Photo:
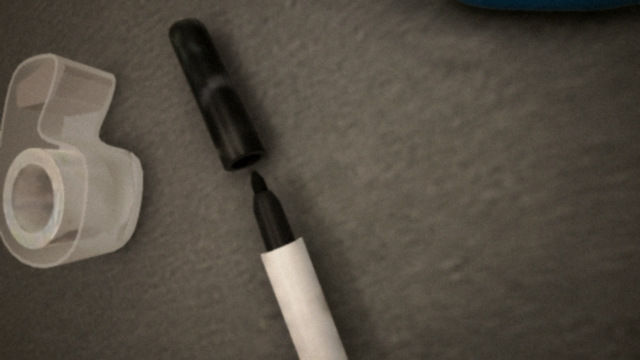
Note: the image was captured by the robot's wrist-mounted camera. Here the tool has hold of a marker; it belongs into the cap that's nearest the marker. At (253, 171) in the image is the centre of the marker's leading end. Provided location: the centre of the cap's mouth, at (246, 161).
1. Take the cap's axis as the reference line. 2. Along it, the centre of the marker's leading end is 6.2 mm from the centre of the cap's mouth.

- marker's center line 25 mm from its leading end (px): (285, 252)
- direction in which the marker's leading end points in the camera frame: [-0.38, -0.91, 0.13]
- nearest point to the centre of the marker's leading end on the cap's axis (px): (254, 178)
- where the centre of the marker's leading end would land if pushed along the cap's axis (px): (244, 152)

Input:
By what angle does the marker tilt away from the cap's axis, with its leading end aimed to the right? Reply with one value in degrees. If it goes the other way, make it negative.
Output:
4

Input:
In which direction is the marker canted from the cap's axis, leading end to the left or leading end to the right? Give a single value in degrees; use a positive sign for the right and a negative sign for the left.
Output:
4

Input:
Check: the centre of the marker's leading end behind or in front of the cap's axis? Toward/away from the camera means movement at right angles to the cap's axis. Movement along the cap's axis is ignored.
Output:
in front

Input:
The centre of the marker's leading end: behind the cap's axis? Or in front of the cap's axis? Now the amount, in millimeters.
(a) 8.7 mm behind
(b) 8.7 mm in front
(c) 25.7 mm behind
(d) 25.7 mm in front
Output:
b
